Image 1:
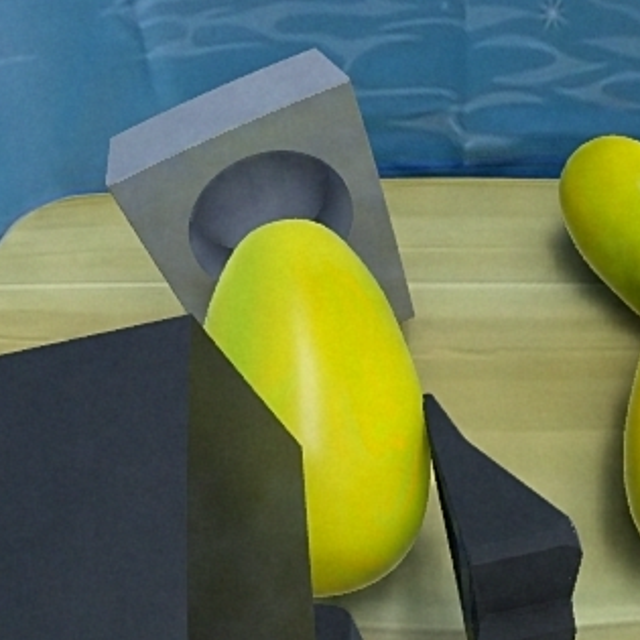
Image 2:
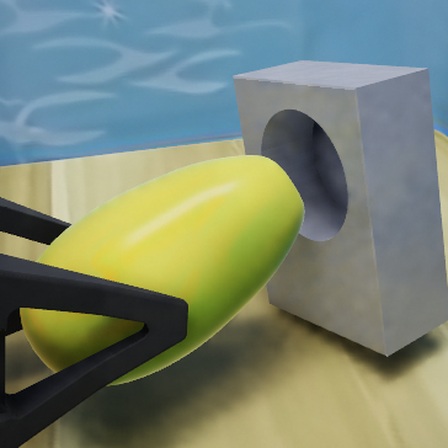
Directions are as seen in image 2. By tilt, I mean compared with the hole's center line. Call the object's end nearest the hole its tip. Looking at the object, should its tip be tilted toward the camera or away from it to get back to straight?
away
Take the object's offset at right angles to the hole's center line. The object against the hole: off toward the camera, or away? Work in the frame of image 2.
toward the camera
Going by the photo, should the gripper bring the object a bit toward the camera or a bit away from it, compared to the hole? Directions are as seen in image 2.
A bit away from the camera, 2.4 mm.
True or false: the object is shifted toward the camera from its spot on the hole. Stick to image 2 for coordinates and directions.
True
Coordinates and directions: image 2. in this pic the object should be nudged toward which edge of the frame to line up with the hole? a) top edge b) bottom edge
a
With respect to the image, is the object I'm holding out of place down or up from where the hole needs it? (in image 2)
down
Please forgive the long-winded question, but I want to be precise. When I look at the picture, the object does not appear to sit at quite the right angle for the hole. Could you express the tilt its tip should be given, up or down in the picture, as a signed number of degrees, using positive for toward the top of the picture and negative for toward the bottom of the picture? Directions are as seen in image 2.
-14°
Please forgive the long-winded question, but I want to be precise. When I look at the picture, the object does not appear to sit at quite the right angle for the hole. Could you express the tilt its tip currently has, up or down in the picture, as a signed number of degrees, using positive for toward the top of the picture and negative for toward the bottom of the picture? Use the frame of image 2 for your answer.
+14°
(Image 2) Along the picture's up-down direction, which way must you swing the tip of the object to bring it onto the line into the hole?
Downward
